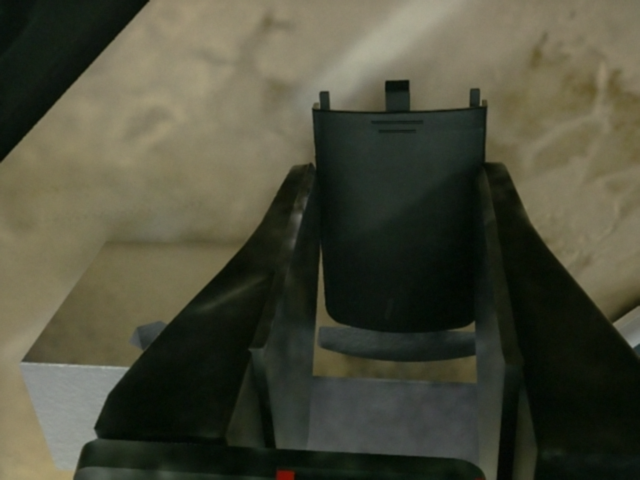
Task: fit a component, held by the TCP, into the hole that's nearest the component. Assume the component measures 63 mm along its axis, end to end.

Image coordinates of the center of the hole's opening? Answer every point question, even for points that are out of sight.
[400, 345]

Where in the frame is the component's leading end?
[401, 326]

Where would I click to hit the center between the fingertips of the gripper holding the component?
[400, 209]

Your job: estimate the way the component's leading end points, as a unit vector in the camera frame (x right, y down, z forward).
[0.06, 0.90, 0.44]

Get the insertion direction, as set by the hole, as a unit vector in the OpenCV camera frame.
[0.07, 0.85, 0.53]

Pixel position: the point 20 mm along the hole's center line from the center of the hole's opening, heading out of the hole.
[399, 279]

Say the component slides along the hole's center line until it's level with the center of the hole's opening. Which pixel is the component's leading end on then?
[401, 341]

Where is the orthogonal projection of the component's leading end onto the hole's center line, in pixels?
[399, 330]

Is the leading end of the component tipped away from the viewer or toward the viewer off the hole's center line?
Toward

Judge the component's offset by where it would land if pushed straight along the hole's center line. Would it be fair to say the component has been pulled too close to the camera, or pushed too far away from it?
pushed

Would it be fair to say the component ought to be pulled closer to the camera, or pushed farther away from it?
pulled
